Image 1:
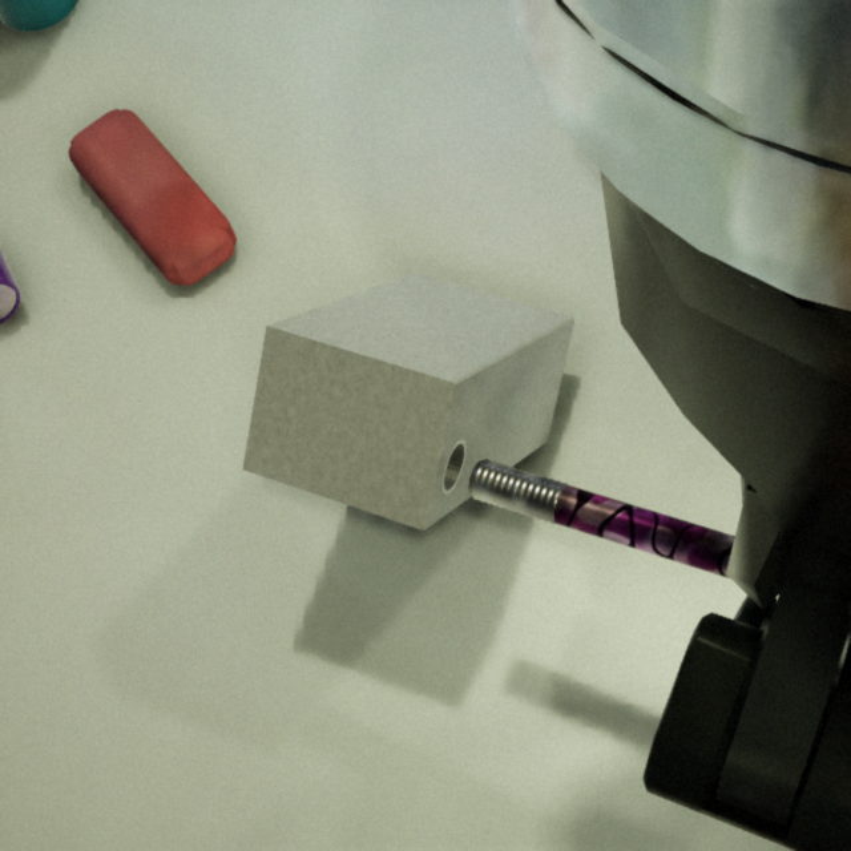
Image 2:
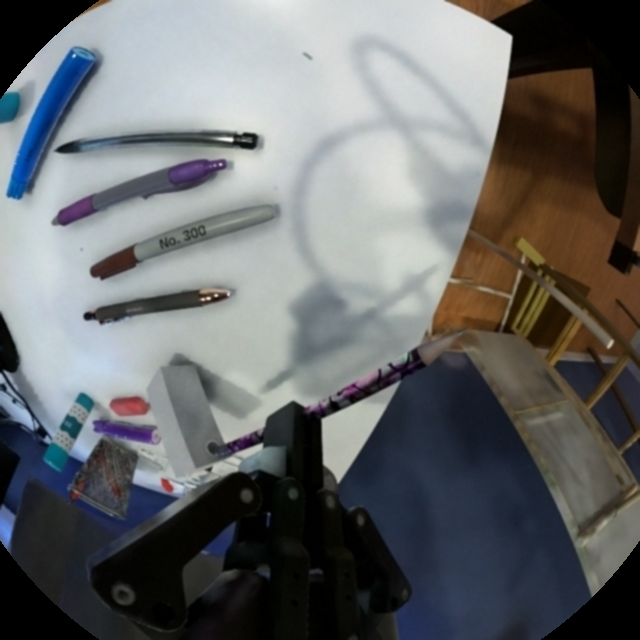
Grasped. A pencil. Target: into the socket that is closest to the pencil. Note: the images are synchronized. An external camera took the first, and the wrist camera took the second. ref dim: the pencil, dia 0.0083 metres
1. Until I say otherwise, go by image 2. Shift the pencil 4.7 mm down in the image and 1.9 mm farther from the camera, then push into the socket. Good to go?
Not yet. That move goes the wrong way. Swing the pencil's rear end 4 degrees up in the image and 3 degrees farther from the camera, pivoting on its leading end. Move the pencil 4.7 mm up in the image and 1.9 mm farther from the camera. Then guide it straight in.

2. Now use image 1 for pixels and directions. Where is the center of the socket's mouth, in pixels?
[454, 467]

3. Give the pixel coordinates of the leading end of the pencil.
[476, 477]

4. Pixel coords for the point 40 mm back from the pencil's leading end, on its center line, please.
[665, 537]

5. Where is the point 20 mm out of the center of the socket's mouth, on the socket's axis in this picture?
[546, 496]

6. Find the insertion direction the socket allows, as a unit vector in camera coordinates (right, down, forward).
[-0.91, -0.28, 0.31]

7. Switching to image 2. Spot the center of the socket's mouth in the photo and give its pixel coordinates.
[213, 448]

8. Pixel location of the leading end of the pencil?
[219, 452]

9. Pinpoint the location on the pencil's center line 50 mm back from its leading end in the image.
[260, 436]

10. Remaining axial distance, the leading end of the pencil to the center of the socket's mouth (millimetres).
6.6 mm

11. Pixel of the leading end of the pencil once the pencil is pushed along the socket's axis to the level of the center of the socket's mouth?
[215, 454]

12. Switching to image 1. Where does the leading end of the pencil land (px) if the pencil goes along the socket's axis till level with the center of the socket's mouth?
[446, 468]

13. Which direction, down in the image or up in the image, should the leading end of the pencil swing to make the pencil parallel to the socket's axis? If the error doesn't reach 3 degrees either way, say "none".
none
